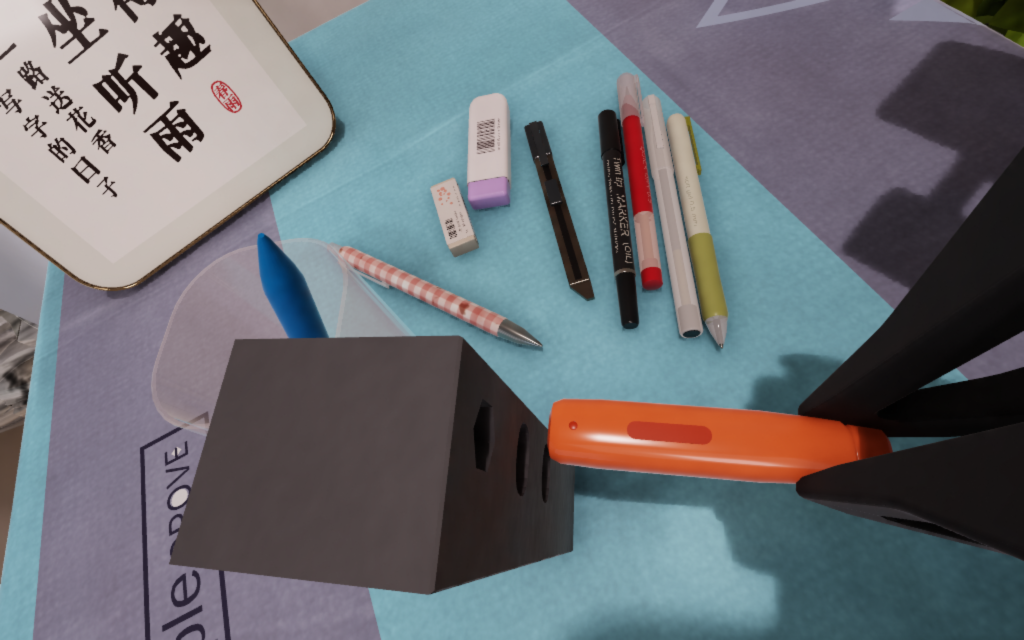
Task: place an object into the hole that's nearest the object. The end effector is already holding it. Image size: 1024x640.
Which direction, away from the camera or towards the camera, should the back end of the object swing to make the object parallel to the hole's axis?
towards
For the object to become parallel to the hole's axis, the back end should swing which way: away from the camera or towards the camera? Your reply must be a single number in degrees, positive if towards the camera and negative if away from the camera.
3
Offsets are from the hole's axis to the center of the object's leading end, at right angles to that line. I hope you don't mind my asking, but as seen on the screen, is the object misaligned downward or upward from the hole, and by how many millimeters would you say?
Upward, 7 mm
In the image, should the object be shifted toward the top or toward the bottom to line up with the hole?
Toward the bottom
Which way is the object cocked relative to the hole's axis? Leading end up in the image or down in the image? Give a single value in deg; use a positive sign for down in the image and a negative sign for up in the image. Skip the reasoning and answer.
-3
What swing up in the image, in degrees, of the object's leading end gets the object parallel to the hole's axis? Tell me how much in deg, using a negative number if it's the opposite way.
-3
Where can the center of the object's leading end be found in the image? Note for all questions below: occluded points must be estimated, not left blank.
[549, 429]
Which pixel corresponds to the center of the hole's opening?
[523, 458]
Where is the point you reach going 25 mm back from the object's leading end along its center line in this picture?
[656, 438]
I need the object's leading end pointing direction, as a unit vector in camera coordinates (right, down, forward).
[-0.98, -0.03, 0.20]
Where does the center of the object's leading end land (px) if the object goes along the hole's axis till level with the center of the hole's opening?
[525, 429]
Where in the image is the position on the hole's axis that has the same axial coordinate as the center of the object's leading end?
[547, 459]
